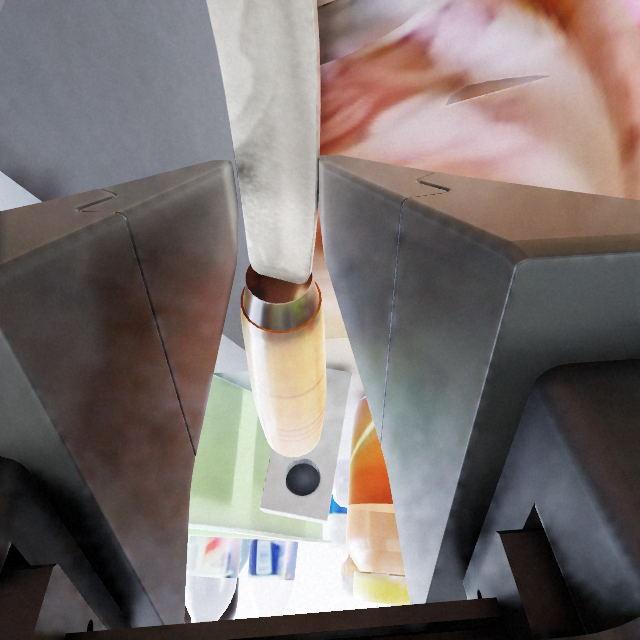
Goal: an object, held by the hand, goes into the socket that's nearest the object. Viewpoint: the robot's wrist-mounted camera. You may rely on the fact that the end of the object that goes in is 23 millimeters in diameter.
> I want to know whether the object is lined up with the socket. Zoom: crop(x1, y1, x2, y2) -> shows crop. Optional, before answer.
crop(160, 300, 470, 610)
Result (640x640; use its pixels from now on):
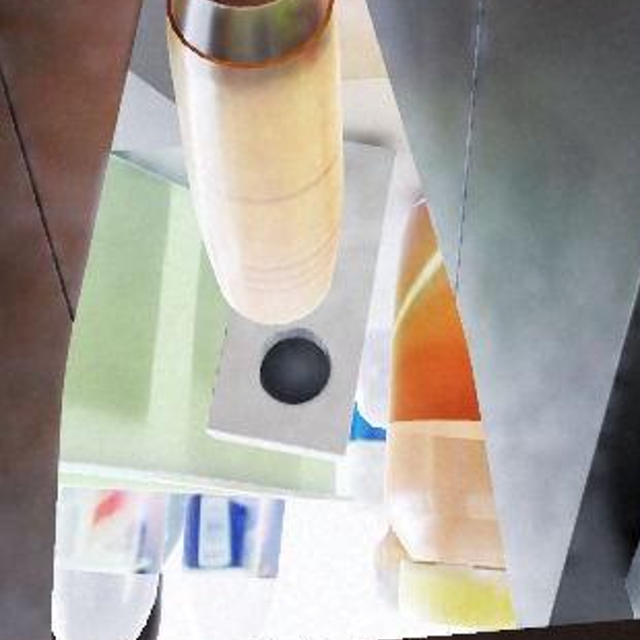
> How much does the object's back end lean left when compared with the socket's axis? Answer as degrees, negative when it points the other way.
+0.2
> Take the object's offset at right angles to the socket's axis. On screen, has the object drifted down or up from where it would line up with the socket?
Down
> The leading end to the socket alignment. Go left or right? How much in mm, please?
left, 0.4 mm
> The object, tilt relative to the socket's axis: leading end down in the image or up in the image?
down
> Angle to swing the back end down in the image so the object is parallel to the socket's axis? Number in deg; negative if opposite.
+10.2
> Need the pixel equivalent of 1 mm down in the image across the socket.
3.2
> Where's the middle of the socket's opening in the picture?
(293, 365)
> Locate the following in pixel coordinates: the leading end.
(275, 268)
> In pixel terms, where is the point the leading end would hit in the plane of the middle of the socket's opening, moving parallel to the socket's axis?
(295, 378)
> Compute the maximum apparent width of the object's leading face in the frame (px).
117 px
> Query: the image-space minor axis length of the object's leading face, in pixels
109 px
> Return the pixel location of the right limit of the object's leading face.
(333, 268)
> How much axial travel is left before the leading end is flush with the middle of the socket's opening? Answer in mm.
Can't tell exactly from nearly end-on: probably 157 to 195 mm. A side view would help.
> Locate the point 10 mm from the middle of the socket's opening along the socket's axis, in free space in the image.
(293, 361)
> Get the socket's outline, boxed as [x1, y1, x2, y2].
[256, 326, 331, 404]
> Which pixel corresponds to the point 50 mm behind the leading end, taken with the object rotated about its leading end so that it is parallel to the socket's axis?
(262, 194)
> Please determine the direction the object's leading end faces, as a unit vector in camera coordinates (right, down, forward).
[0.00, 0.55, 0.83]
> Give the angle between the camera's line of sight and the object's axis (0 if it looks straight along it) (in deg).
22.1°
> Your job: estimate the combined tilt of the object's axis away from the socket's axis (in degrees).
10.2°
